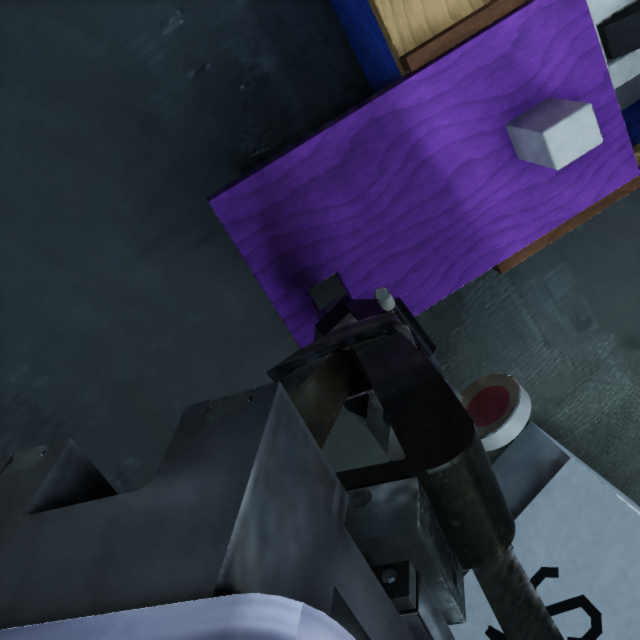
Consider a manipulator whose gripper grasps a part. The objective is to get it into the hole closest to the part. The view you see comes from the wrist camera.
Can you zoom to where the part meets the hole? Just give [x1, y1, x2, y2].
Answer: [250, 220, 380, 350]
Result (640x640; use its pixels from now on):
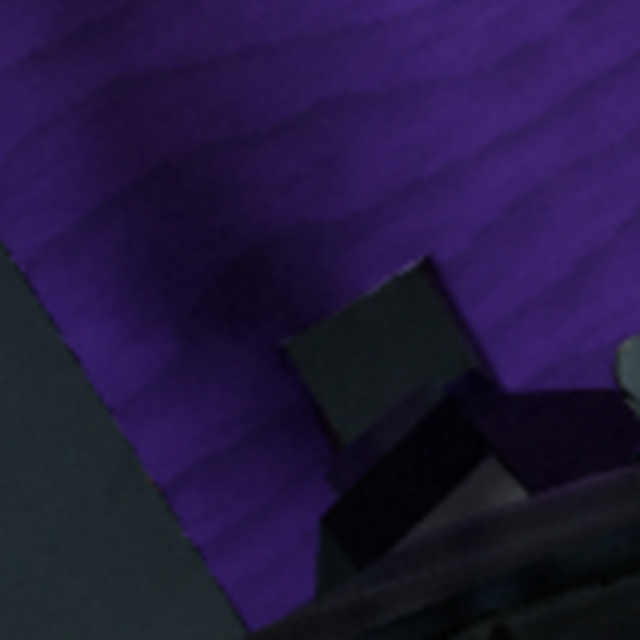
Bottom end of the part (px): (405, 454)
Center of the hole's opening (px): (395, 371)
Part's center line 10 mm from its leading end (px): (448, 506)
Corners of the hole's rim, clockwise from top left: (282, 348), (429, 257), (505, 393), (362, 482)
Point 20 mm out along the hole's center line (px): (482, 472)
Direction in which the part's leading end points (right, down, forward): [-0.27, -0.35, 0.90]
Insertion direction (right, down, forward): [-0.26, -0.35, 0.90]
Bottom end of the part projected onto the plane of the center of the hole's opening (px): (397, 444)
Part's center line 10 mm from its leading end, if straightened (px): (447, 506)
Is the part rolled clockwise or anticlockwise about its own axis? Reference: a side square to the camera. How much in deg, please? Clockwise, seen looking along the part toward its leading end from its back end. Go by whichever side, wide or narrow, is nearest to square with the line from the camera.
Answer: Anticlockwise, 5.0°
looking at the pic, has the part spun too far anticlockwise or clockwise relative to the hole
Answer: anticlockwise
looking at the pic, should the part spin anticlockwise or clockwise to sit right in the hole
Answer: clockwise
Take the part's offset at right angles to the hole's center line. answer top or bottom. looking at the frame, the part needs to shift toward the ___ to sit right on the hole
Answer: top
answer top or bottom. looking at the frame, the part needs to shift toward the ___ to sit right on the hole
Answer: top
